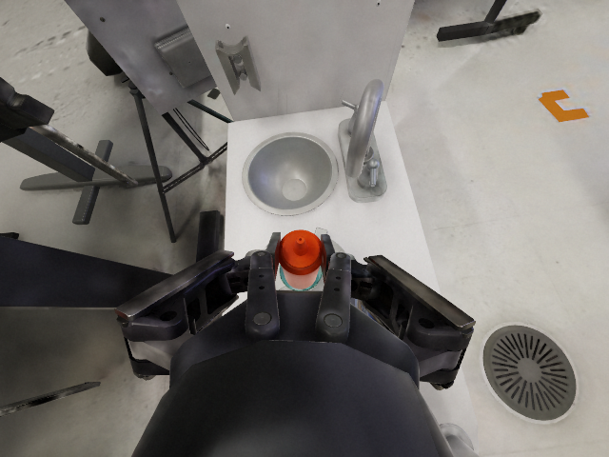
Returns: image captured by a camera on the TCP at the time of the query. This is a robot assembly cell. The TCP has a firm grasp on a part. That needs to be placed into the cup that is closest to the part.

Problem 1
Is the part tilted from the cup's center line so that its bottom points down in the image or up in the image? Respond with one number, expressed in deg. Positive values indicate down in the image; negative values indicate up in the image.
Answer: 2
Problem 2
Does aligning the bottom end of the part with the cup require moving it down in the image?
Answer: no
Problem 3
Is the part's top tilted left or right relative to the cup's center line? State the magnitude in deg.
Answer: right, 6°
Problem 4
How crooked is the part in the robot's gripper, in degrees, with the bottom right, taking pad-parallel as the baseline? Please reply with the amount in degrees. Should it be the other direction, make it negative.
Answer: 1
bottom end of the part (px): (300, 272)
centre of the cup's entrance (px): (300, 269)
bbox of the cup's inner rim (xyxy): [280, 248, 321, 290]
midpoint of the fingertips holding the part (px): (300, 245)
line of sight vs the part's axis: 11°
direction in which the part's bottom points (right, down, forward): [-0.01, 0.37, 0.93]
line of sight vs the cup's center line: 11°
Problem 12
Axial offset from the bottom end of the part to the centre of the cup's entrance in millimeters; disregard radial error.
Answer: Unclear when looking along the axis: roughly 0 to 10 mm. A side view would settle it.
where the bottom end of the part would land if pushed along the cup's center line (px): (301, 273)
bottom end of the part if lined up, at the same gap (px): (300, 268)
